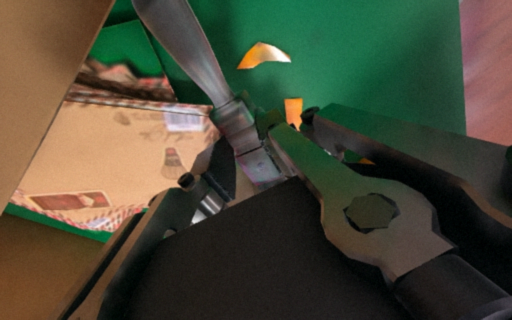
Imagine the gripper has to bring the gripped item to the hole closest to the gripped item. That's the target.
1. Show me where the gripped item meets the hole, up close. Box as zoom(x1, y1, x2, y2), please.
zoom(140, 20, 350, 230)
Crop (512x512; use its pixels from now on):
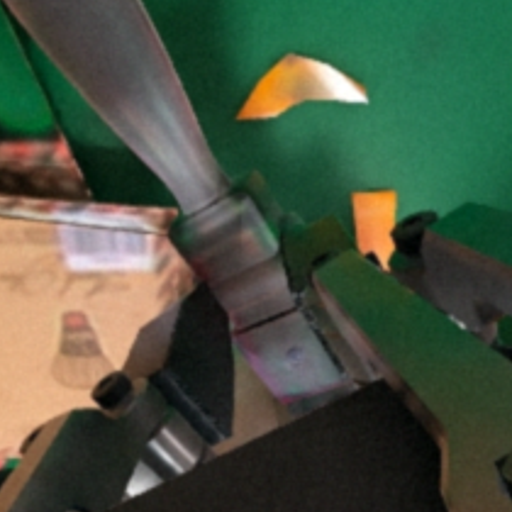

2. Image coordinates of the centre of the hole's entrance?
[330, 365]

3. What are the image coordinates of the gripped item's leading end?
[324, 369]

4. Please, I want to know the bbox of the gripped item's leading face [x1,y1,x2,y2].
[281, 333, 369, 406]

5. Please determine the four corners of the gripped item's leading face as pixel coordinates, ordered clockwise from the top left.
[288, 361], [366, 333], [369, 379], [281, 406]

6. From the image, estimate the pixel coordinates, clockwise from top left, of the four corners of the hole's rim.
[278, 365], [365, 317], [393, 365], [290, 418]

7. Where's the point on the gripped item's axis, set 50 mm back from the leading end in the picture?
[244, 249]

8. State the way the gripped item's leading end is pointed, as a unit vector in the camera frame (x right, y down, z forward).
[0.50, 0.71, 0.50]

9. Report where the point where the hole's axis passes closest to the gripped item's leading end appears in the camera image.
[328, 362]

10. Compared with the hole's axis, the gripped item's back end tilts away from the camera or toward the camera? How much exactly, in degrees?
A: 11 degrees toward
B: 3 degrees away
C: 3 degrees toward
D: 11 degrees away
B

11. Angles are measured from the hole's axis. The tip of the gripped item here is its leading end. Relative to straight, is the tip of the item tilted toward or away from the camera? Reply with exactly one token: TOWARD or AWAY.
TOWARD

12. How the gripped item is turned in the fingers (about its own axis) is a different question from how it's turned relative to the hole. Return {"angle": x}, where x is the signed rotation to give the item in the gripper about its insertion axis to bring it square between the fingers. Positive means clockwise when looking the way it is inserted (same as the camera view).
{"angle": -13}

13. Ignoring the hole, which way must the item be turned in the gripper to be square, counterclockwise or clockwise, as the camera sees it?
It must be turned counterclockwise in the gripper.

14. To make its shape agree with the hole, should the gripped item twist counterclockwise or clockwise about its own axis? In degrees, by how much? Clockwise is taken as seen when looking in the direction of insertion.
Counterclockwise, 15 degrees

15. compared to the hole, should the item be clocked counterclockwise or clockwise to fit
counterclockwise

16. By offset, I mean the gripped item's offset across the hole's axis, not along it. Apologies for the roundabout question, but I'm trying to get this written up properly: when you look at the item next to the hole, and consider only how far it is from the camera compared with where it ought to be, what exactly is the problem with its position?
It's too close to the camera

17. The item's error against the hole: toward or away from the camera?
Toward

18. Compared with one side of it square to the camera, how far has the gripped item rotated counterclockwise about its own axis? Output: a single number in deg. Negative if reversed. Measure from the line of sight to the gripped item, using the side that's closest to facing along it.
-24

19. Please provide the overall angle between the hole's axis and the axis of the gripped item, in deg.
3 degrees
